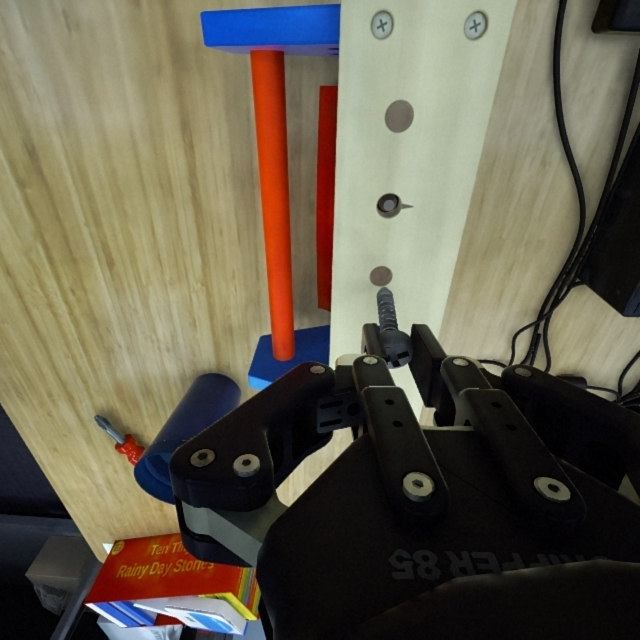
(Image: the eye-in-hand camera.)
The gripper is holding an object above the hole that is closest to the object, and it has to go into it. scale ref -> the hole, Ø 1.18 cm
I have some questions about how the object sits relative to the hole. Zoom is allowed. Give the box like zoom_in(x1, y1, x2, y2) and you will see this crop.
zoom_in(340, 240, 440, 340)
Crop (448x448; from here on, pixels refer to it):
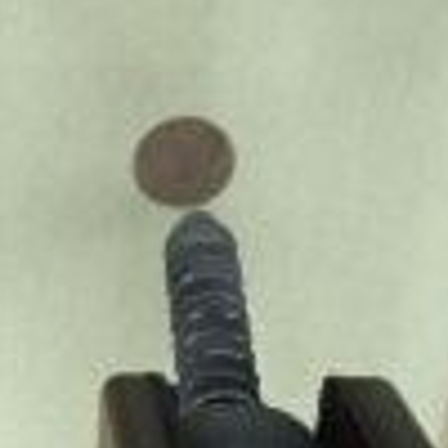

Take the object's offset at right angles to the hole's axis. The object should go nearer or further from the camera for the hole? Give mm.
Nearer, 4.5 mm.

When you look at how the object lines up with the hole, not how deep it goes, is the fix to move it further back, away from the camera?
No

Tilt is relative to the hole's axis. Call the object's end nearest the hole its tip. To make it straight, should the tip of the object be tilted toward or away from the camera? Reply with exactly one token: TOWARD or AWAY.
AWAY
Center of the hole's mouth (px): [184, 163]
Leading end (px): [197, 228]
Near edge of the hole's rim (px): [175, 120]
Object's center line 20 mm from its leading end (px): [211, 332]
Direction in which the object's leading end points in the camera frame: [0.05, -0.67, 0.74]
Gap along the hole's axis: 9.4 mm
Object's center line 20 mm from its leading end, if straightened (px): [213, 312]
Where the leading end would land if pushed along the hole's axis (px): [190, 193]
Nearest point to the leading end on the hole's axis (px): [190, 197]
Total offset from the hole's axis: 4.5 mm
